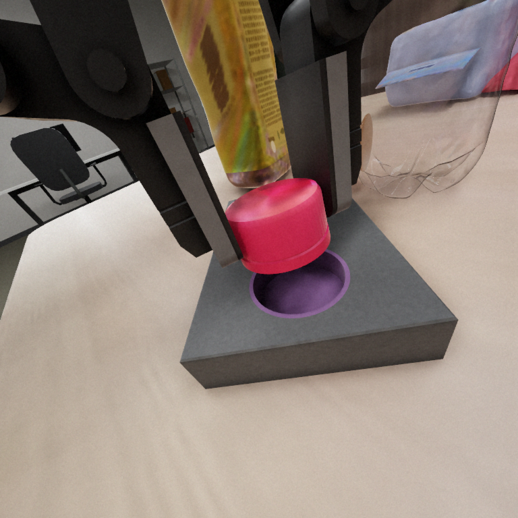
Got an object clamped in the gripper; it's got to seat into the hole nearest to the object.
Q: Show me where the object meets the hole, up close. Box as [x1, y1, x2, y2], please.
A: [210, 180, 380, 350]
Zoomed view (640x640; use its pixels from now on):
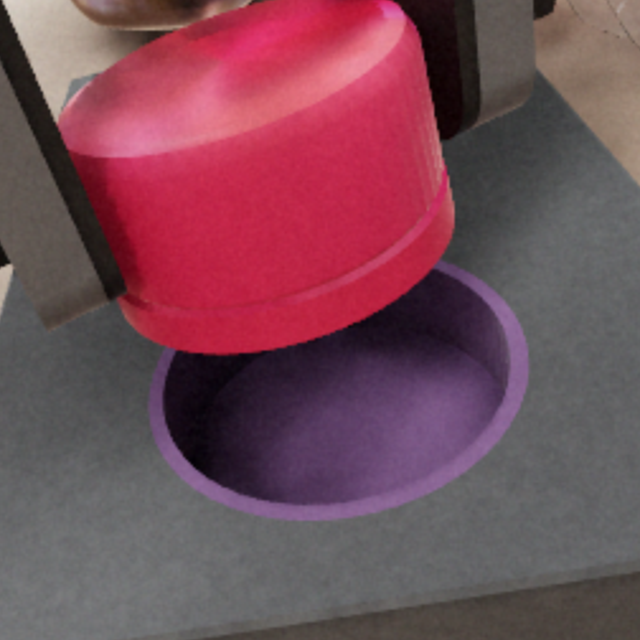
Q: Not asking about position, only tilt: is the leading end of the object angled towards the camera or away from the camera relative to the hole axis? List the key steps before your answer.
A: If it were straight, the object would be seen about 57° from end-on
It's seen about 60° from end-on
Its upper end leans 60 - 57 = 3° away from the camera, so its leading end points towards the camera
=> Towards
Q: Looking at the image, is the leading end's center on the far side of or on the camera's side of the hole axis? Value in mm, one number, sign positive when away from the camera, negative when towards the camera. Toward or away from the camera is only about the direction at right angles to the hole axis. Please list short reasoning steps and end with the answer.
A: Leading end at [278, 241], hole at [326, 362]
Gap along the axis ≈ 13.7 mm
Pushed straight in, it lands at [308, 354]
Its miss has a component of 11.5 px away from the camera
Scale that way ≈ 6.93 px/mm
Offset = 11.5 / 6.93 = 1.7 mm
=> 1.7
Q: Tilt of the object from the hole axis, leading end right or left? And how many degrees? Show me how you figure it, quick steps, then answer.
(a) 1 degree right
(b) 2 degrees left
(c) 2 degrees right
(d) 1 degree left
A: Leading end at [278, 241]
10 mm back along its center line: [247, 140]
If it were straight, that would be at [252, 141]
The difference has a component of 4.0 px left
At about 12.37 px/mm, that's 4.0 / 12.37 = 0.3 mm
Its upper end leans asin(0.3 / 10) = 2° that way, so its leading end points right
=> c
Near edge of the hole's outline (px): [363, 499]
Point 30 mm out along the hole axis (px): [253, 72]
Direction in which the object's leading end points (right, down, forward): [0.31, 0.79, 0.53]
